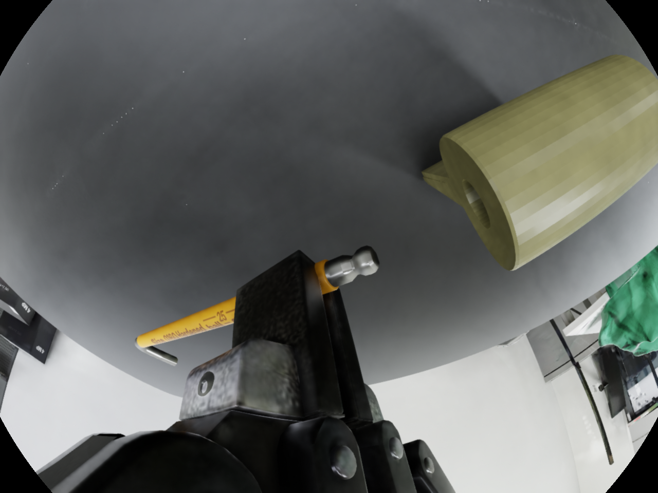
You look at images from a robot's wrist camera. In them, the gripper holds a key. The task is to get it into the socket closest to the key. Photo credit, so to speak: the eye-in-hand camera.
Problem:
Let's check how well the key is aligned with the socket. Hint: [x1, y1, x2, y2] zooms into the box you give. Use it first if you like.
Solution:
[310, 140, 560, 390]
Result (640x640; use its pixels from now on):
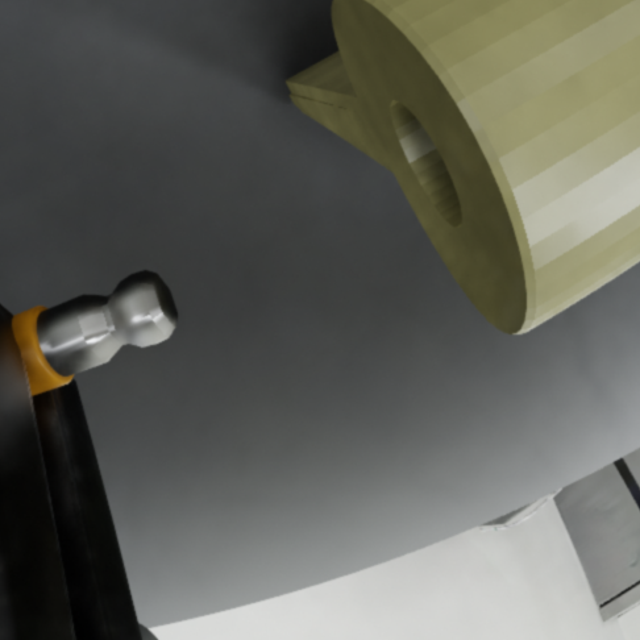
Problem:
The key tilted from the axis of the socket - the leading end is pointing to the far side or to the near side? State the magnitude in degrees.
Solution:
3.7 deg to the near side
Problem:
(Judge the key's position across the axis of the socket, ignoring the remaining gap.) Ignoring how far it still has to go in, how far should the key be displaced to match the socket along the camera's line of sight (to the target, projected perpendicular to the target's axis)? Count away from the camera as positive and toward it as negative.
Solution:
-3 mm
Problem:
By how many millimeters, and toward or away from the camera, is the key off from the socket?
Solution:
3 mm away from the camera.
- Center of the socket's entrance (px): [425, 164]
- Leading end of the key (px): [167, 299]
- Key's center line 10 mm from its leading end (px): [67, 339]
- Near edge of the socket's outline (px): [441, 156]
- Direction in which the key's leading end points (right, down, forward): [0.83, -0.37, -0.41]
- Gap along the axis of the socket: 24 mm
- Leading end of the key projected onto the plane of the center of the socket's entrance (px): [416, 166]
